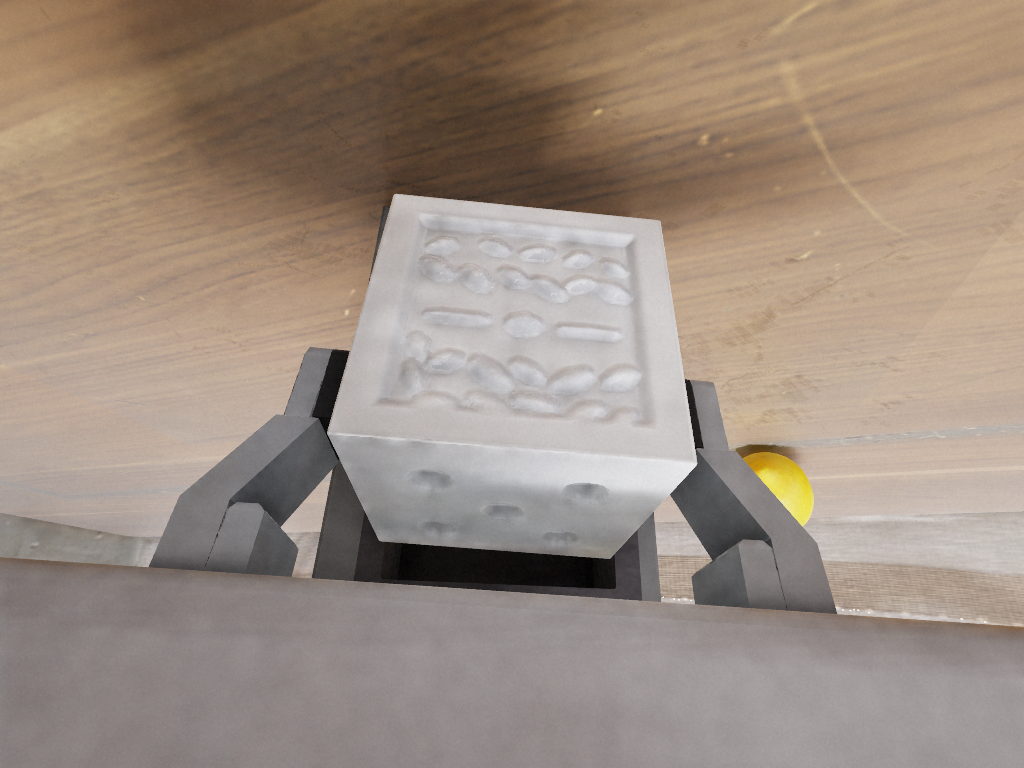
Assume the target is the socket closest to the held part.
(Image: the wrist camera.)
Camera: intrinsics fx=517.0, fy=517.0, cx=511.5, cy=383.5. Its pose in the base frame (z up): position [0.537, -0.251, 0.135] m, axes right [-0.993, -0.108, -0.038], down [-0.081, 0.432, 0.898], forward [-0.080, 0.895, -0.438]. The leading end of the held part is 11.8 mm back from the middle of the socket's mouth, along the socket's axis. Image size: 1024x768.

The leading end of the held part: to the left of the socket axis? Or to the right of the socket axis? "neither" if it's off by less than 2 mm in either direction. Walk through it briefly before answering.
Leading end at (503, 445), socket at (504, 469)
Gap along the axis ≈ 11.8 mm
Pushed straight in, it lands at (501, 459)
Its miss has a component of 4.4 px to the left
Scale that way ≈ 3.64 px/mm
Offset = 4.4 / 3.64 = 1.2 mm
Answer: neither
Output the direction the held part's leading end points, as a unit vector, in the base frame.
[-0.03, 0.99, 0.12]
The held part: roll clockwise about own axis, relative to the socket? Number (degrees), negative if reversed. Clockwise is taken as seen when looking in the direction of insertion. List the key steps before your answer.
Across its leading end, its midline runs from (398, 436) to (605, 454)
Matched to the socket, that would run from (398, 439) to (605, 451)
So it's rolled about 2° clockwise
Answer: 2
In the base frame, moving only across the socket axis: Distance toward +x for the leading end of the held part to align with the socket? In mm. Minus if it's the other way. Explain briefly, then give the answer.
Move to the right ≈ 1.2 mm, along [-0.99, -0.05, 0.09]
Move further from the camera ≈ -2.7 mm, along [-0.09, 0.00, -1.00]
x: 1.2 × -0.99 + -2.7 × -0.09 = -0.9 mm
Answer: -0.9
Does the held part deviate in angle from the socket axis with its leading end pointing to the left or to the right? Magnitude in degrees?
0 deg
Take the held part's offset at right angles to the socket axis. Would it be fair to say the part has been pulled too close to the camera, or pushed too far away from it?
pushed
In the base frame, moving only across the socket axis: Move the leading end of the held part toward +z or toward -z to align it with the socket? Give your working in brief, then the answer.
Move to the right ≈ 1.2 mm, along [-0.99, -0.05, 0.09]
Move further from the camera ≈ -2.7 mm, along [-0.09, 0.00, -1.00]
z: 1.2 × 0.09 + -2.7 × -1.0 = 2.8 mm
Answer: +z
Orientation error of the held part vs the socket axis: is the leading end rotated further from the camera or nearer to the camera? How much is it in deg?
nearer, 7 deg
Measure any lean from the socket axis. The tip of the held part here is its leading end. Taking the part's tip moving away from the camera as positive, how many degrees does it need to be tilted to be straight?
7°
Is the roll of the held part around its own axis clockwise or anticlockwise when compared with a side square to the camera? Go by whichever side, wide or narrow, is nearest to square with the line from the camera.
anticlockwise
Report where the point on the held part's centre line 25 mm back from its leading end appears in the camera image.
(510, 394)
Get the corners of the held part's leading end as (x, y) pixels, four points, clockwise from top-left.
(415, 352), (601, 369), (610, 559), (378, 541)
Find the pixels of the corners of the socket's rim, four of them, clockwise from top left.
(409, 368), (605, 379), (616, 589), (380, 579)
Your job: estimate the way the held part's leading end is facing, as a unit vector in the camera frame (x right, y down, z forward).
[-0.08, 0.54, 0.84]
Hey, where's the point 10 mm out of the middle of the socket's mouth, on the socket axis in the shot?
(505, 458)
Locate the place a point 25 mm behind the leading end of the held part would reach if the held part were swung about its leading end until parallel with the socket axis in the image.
(507, 406)
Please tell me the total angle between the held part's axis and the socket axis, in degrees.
7 deg
